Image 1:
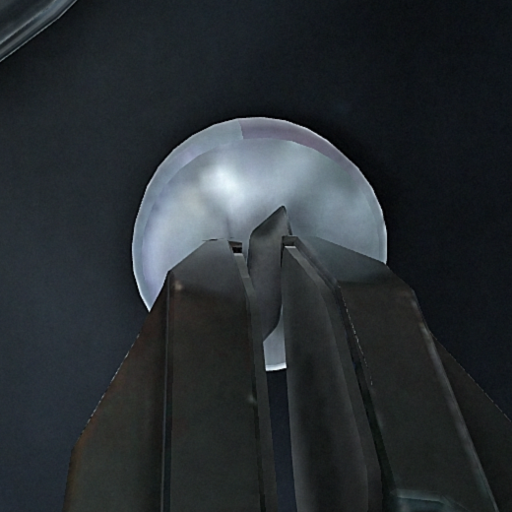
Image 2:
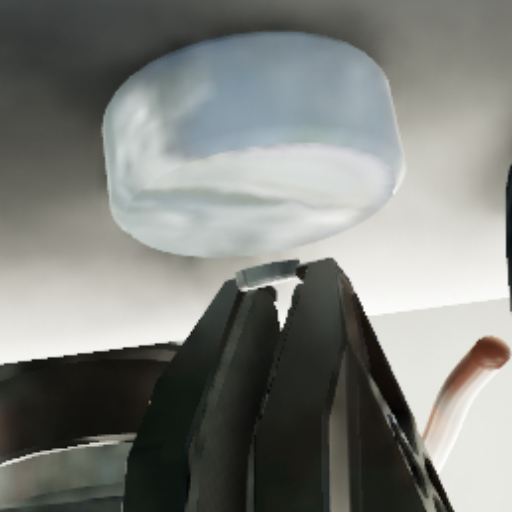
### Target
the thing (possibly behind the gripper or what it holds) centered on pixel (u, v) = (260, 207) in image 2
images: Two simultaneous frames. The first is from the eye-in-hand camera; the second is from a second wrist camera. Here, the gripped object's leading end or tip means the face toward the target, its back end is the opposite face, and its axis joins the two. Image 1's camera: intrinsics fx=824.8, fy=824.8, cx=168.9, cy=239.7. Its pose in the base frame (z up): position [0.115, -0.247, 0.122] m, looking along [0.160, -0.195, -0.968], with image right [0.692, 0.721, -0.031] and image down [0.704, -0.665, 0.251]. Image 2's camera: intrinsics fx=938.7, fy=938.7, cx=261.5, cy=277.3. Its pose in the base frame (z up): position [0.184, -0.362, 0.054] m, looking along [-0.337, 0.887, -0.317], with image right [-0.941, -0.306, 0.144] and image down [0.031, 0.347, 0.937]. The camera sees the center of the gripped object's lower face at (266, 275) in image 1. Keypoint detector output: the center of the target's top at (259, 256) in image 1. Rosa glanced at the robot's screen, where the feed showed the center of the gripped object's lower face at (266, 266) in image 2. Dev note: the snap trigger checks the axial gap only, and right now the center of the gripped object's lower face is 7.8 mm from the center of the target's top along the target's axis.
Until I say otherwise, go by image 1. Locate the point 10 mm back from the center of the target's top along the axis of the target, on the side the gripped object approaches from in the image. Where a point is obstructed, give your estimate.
(265, 276)
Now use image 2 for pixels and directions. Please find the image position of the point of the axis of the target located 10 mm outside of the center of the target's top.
(272, 283)
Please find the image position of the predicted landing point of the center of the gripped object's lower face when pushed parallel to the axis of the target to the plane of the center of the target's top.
(257, 206)
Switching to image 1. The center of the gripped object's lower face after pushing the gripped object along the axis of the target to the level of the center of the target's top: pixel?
(261, 259)
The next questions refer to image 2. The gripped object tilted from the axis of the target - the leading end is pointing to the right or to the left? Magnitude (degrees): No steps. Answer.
7 deg left
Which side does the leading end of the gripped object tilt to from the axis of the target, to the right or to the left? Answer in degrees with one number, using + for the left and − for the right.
7
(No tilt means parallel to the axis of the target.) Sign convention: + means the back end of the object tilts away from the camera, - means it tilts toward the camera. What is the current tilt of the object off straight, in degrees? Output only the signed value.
+17
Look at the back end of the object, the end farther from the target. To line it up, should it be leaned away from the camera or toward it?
Toward it
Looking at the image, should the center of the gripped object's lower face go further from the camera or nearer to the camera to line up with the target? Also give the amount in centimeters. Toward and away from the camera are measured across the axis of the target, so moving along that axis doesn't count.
0.04 cm further
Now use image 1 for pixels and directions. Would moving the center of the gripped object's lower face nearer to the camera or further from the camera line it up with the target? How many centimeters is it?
0.06 cm nearer
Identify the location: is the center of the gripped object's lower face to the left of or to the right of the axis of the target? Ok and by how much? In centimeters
0.01 cm right
